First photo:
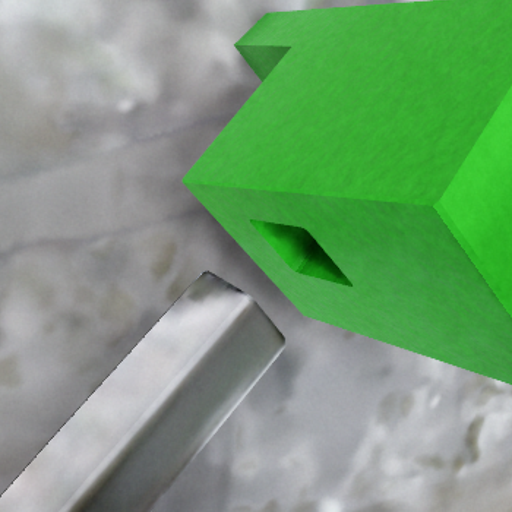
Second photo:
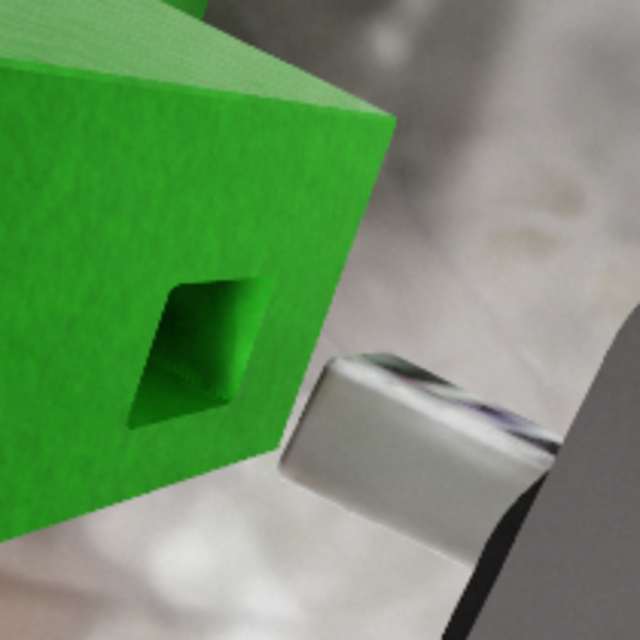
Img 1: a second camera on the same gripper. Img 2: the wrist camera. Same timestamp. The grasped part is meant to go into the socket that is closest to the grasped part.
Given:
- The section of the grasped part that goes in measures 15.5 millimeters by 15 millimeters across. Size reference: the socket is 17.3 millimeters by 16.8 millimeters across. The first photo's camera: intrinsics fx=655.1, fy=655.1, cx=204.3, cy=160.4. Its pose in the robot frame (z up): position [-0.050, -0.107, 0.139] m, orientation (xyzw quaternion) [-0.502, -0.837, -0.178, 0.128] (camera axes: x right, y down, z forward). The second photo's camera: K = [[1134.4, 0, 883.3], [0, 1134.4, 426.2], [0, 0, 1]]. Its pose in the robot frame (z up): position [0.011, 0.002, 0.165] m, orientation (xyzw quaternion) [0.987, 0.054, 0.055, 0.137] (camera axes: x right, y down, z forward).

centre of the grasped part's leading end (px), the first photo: [246, 304]
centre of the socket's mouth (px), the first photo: [299, 252]
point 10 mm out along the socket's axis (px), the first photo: [269, 294]
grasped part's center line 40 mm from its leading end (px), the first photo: [91, 483]
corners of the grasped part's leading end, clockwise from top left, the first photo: [203, 265], [251, 295], [291, 344], [242, 311]
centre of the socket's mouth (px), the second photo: [204, 348]
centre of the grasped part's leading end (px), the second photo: [328, 407]
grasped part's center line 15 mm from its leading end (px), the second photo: [453, 467]
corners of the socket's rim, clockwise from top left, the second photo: [171, 284], [278, 274], [233, 403], [123, 431]
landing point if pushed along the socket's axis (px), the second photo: [218, 353]
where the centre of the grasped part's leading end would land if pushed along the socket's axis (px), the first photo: [287, 247]
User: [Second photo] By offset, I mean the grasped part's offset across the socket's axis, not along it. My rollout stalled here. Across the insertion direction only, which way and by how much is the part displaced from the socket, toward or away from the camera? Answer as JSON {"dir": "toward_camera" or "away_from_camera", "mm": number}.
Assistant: {"dir": "away_from_camera", "mm": 2.8}
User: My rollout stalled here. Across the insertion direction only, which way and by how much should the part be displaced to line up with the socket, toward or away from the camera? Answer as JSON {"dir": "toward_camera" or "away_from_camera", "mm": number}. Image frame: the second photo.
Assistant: {"dir": "toward_camera", "mm": 2.8}
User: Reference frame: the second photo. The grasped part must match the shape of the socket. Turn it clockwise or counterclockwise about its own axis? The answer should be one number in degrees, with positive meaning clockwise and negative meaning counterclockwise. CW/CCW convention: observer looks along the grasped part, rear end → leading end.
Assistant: -8
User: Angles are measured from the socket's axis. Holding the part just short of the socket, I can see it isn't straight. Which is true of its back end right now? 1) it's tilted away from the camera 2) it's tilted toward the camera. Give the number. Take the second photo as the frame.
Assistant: 1
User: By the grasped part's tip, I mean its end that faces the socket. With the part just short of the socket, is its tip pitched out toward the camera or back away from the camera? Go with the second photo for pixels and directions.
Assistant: Out toward the camera
